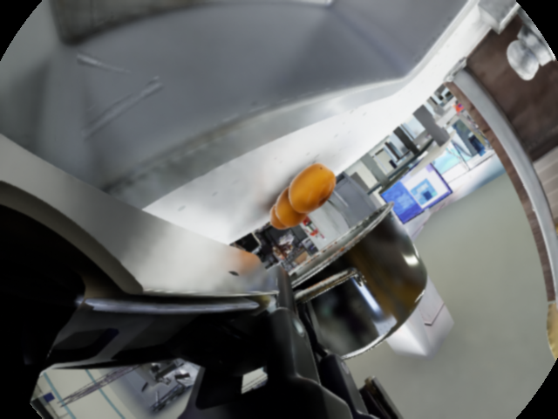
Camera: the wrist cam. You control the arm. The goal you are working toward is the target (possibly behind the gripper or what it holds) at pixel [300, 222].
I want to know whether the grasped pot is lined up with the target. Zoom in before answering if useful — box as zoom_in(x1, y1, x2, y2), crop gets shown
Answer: zoom_in(240, 160, 450, 370)
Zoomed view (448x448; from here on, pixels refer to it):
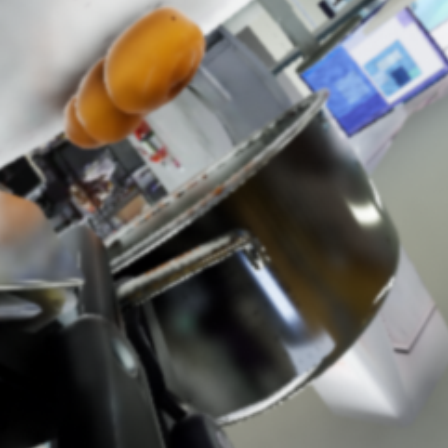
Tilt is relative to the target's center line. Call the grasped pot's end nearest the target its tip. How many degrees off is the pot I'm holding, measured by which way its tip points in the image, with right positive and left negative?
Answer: 2°
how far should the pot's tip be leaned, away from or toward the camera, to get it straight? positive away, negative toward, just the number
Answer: -4°
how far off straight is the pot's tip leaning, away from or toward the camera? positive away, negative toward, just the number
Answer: +4°
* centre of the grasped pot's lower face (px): [173, 199]
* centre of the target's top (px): [128, 133]
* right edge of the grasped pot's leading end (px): [313, 91]
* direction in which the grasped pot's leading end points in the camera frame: [-0.57, -0.80, 0.22]
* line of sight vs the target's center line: 87°
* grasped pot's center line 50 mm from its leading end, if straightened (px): [252, 303]
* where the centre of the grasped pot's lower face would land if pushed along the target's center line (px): [125, 137]
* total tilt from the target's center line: 4°
